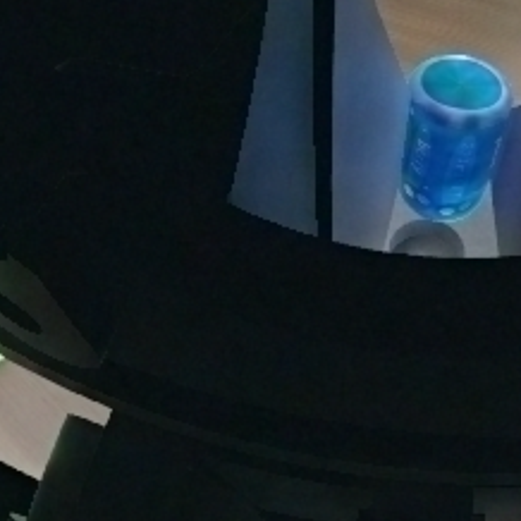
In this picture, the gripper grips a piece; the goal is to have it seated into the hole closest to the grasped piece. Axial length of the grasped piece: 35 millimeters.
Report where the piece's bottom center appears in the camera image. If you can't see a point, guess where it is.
(439, 189)
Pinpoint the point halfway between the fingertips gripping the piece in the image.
(447, 123)
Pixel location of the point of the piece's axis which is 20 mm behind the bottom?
(452, 134)
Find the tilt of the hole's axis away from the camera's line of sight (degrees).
27
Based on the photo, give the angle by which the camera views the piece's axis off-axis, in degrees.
38
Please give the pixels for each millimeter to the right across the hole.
3.4
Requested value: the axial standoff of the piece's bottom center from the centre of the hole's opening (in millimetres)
34
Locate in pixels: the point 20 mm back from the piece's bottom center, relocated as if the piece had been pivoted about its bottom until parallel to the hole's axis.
(449, 139)
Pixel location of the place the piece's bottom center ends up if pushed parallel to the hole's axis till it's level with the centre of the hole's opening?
(428, 251)
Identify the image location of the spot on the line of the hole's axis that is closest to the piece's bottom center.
(439, 190)
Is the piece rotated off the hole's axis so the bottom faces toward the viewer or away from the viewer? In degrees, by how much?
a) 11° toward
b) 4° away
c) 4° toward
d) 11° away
c
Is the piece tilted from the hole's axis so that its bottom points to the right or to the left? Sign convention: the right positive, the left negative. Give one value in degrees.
-1
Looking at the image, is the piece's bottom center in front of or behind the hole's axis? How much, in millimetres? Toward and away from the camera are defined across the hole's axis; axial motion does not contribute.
0 mm
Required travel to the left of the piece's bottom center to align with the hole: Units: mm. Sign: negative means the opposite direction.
0
